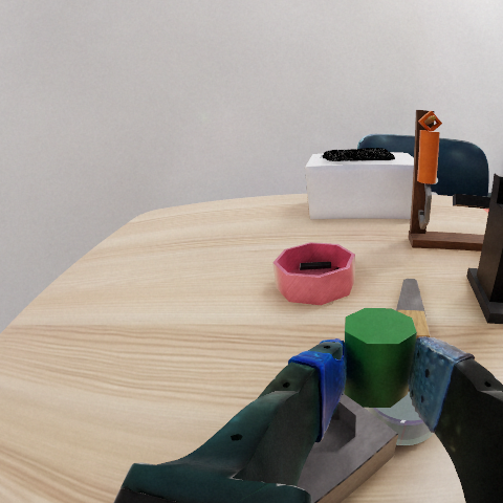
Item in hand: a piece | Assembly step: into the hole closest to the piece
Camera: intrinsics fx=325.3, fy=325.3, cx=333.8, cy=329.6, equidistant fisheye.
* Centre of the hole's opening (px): [324, 425]
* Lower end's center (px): [375, 386]
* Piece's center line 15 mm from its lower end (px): [377, 355]
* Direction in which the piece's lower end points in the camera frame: [0.01, 0.85, 0.52]
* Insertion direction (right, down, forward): [0.03, 0.79, 0.62]
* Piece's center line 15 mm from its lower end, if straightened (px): [377, 358]
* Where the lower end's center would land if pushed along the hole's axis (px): [371, 429]
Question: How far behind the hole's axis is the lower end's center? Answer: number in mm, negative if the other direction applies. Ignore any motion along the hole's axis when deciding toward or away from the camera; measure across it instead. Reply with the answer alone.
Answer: -2.6
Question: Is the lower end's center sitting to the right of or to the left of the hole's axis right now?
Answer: Right
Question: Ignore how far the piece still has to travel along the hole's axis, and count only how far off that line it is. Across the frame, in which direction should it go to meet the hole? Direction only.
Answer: left
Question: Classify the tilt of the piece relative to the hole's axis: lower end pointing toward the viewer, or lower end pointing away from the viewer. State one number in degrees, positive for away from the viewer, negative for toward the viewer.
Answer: -6.8
